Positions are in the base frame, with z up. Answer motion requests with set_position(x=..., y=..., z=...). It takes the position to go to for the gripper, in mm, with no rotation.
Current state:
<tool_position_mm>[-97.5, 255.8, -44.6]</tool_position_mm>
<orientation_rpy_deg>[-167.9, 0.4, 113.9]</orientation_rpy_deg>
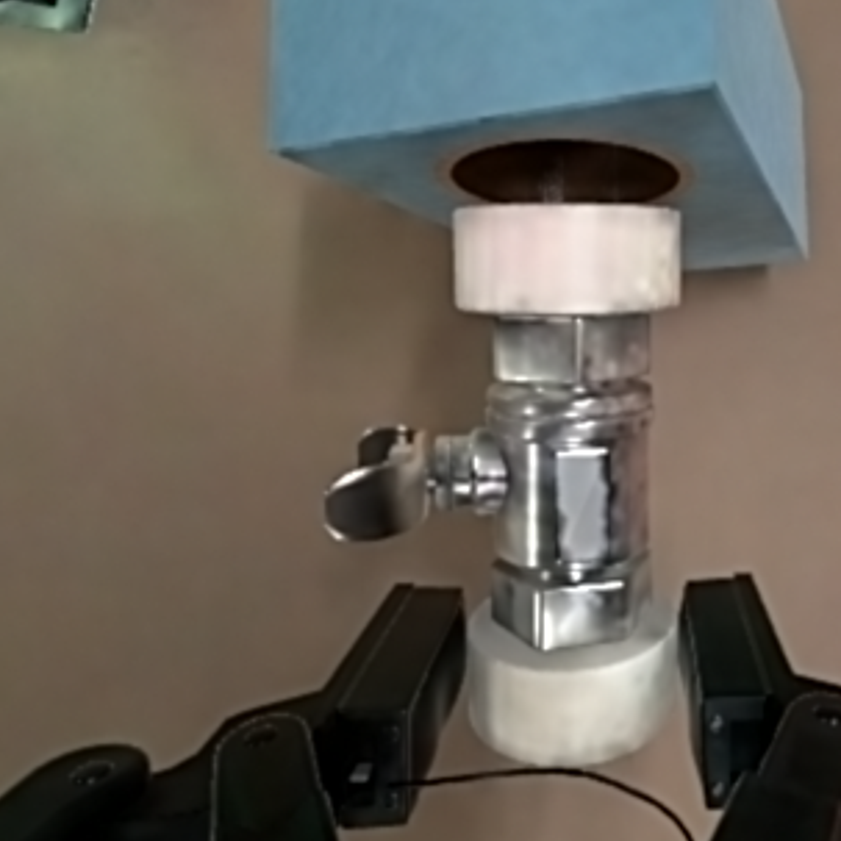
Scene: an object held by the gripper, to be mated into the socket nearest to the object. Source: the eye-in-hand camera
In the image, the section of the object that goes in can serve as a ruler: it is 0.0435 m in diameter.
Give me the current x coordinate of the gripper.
-97.5

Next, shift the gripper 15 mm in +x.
set_position(x=-82.5, y=255.8, z=-44.6)
